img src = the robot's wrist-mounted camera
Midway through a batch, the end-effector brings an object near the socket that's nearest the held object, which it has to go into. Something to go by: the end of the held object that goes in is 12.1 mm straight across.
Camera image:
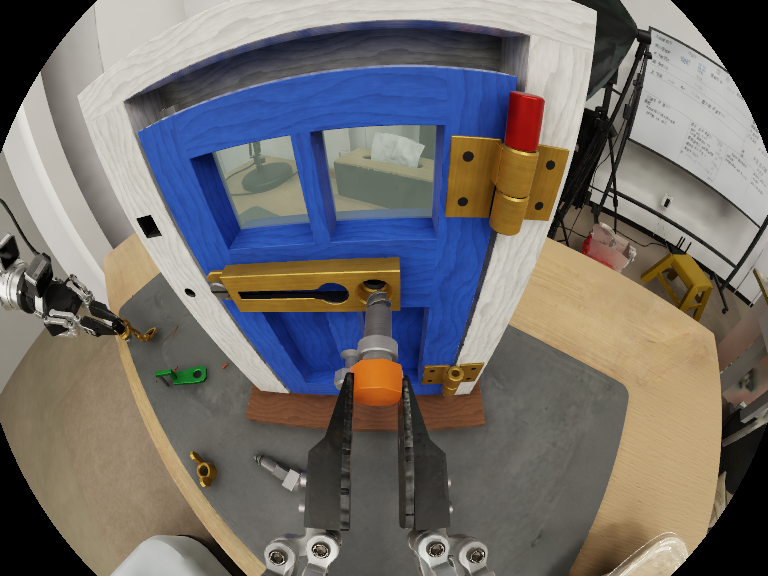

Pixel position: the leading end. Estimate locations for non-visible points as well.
x=379, y=290
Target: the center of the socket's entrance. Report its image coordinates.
x=374, y=292
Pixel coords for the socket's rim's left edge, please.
x=356, y=292
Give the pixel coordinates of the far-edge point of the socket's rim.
x=374, y=304
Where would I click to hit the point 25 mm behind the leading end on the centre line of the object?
x=378, y=332
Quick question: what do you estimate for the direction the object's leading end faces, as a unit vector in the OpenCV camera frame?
[0.01, -0.74, 0.68]
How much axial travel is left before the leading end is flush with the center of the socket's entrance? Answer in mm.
0.4 mm
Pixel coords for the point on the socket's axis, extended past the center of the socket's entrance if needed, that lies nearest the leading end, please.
x=374, y=293
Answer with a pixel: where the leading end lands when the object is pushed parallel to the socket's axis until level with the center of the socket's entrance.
x=379, y=289
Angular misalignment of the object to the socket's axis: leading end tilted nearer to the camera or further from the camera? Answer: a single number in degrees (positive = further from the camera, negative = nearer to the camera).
0
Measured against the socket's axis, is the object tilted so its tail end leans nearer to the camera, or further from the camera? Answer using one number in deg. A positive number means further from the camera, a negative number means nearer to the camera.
0
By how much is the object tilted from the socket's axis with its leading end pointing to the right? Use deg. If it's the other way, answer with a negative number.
0
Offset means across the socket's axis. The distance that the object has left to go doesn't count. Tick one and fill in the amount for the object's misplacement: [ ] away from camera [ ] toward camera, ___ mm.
Toward camera, 2.5 mm
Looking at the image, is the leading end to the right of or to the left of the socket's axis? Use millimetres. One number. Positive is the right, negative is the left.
2.4
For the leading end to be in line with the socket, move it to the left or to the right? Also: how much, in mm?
2.4 mm left
